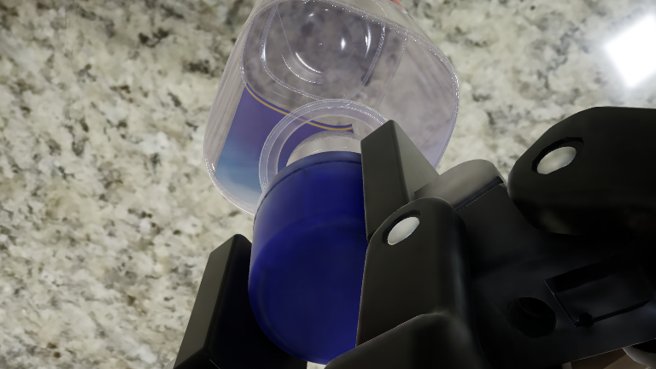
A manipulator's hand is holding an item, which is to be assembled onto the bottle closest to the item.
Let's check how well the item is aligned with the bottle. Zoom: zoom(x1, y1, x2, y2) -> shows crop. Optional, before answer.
zoom(220, 129, 460, 369)
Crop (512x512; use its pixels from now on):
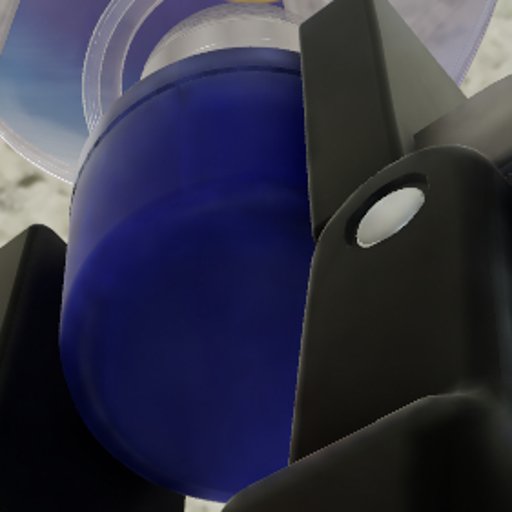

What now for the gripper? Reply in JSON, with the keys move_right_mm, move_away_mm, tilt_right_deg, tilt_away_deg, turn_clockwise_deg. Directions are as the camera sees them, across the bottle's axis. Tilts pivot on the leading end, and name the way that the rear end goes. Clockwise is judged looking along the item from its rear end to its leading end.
{"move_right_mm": 0.4, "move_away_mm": -0.2, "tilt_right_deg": 0, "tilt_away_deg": -6, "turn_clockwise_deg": 0}
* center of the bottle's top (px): [249, 167]
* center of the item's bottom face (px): [248, 203]
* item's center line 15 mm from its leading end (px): [255, 303]
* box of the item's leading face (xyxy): [73, 44, 423, 346]
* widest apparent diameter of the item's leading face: 351 px
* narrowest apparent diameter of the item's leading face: 300 px
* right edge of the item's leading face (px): [423, 189]
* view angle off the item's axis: 31°
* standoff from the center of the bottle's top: 7.3 mm
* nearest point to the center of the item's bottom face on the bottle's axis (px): [252, 200]
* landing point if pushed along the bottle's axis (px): [245, 169]
